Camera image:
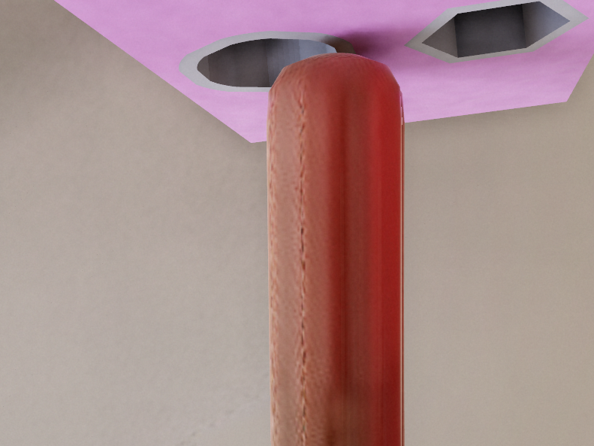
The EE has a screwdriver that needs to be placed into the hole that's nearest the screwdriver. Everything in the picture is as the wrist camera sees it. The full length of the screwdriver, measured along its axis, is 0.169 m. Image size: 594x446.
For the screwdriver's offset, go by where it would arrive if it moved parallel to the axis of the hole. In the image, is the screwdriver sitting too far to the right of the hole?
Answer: Yes
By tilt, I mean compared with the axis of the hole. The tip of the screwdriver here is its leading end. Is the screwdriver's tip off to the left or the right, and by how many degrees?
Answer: The right, 5°
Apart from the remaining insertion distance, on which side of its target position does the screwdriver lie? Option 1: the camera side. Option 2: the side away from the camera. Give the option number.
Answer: 1
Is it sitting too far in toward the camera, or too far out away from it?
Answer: Too far in toward the camera
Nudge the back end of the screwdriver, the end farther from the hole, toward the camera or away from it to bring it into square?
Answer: Toward the camera
